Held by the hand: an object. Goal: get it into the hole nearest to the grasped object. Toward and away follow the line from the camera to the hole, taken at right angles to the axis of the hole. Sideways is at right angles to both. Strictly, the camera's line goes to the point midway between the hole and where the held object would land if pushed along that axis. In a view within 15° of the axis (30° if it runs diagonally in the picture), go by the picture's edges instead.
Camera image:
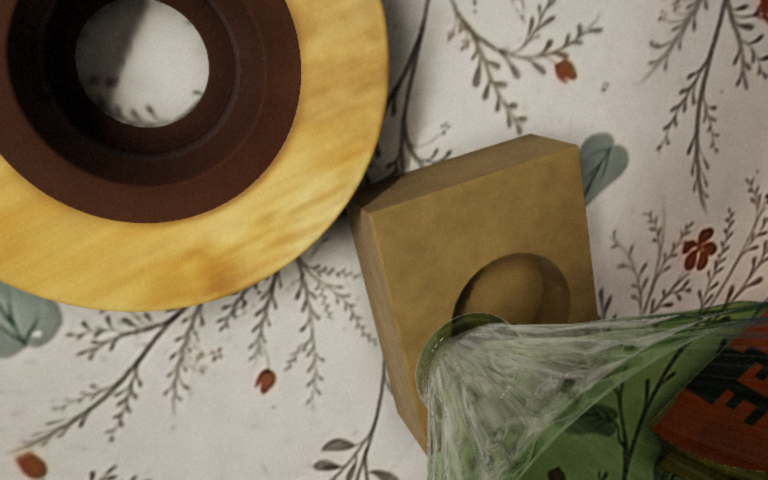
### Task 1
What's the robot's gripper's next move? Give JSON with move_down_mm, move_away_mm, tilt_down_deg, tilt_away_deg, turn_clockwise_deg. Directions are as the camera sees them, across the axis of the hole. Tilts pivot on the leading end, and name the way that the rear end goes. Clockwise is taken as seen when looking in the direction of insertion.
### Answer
{"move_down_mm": -17.2, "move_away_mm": 4.8, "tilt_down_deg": 0, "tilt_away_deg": 0, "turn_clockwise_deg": 0}
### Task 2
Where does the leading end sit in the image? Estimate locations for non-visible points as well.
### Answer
[468, 365]
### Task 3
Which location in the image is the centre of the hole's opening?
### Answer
[512, 317]
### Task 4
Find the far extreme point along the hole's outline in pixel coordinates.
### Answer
[551, 352]
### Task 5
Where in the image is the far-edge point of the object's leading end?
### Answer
[503, 394]
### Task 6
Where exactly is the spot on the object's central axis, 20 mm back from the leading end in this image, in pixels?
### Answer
[507, 404]
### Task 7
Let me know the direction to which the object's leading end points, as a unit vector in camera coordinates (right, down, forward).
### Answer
[-0.33, -0.27, 0.91]
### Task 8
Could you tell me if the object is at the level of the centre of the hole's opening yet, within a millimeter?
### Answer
No
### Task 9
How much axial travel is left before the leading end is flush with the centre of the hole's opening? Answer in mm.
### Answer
5.3 mm
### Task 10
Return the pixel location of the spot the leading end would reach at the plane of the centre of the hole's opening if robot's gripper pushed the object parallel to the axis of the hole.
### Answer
[459, 356]
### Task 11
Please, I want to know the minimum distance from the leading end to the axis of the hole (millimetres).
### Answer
17.8
